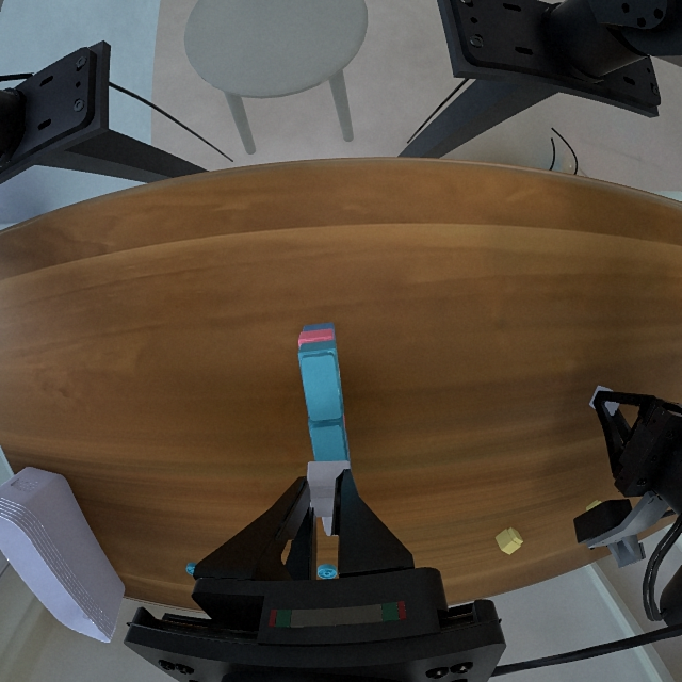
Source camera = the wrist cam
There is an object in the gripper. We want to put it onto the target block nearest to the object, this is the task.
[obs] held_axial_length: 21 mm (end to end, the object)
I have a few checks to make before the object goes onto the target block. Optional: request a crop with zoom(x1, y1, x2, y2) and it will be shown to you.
zoom(230, 340, 430, 540)
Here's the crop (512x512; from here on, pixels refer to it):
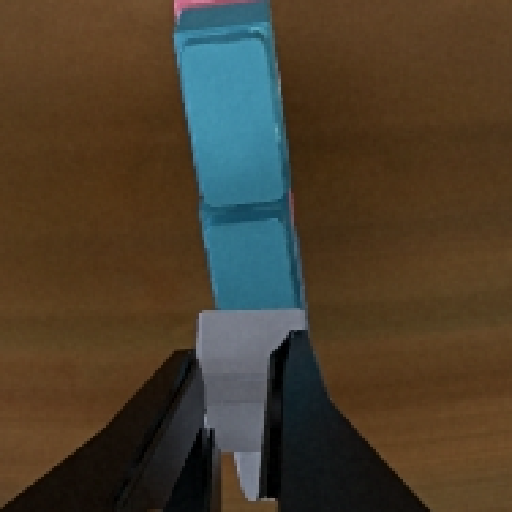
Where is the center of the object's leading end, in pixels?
(254, 341)
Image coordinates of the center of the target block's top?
(254, 291)
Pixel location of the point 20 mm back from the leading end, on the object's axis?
(254, 425)
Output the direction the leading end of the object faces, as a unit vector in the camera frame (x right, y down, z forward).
[-0.02, -0.50, 0.86]
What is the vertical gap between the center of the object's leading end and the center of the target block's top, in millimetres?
28 mm
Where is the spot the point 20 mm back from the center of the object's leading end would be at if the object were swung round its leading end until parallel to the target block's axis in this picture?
(255, 410)
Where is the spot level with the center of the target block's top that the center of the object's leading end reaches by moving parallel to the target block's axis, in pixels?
(253, 263)
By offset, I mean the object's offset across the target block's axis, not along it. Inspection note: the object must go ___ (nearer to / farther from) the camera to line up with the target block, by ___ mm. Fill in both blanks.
Farther from, 8 mm
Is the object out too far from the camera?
No
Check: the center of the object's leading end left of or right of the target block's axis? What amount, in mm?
0 mm
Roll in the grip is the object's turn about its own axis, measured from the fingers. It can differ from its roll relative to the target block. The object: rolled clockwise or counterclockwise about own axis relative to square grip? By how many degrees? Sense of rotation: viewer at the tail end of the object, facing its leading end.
Clockwise, 9 deg
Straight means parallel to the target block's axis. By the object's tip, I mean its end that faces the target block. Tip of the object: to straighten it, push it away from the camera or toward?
Away
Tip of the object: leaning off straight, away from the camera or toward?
Toward
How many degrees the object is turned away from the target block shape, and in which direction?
4° clockwise
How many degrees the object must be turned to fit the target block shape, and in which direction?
4° counterclockwise
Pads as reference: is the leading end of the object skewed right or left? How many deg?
0 deg
